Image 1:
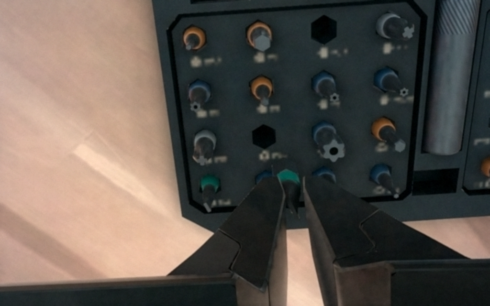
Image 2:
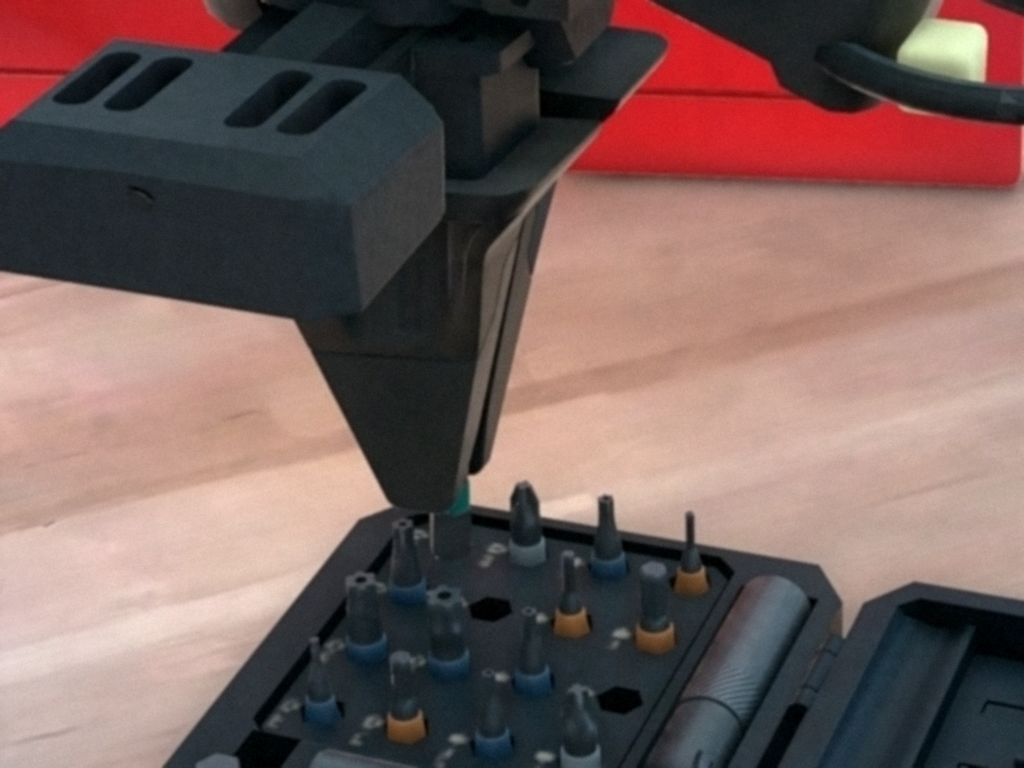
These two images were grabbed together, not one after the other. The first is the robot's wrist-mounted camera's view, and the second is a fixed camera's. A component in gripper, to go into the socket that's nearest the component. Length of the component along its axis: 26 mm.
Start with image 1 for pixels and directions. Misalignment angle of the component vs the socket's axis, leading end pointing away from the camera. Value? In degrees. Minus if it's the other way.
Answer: +4
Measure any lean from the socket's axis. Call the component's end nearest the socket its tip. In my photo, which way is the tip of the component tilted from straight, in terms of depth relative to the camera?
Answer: Away from the camera
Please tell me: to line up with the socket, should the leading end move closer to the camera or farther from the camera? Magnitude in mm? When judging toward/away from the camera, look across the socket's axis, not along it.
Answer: 5.4 mm closer
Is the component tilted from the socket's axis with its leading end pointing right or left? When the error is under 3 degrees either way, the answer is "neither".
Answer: neither
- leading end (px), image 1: (283, 168)
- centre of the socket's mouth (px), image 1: (264, 136)
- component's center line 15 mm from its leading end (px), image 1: (288, 190)
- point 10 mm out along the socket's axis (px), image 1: (266, 149)
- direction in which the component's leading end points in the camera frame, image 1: [0.00, -0.33, 0.95]
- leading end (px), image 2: (450, 552)
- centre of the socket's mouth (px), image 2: (490, 609)
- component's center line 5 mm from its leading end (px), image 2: (450, 527)
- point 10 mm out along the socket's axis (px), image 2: (487, 560)
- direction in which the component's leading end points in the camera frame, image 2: [-0.02, 0.86, 0.51]
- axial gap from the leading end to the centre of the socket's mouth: 13.4 mm
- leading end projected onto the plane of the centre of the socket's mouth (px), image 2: (455, 618)
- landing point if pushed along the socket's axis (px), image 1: (278, 150)
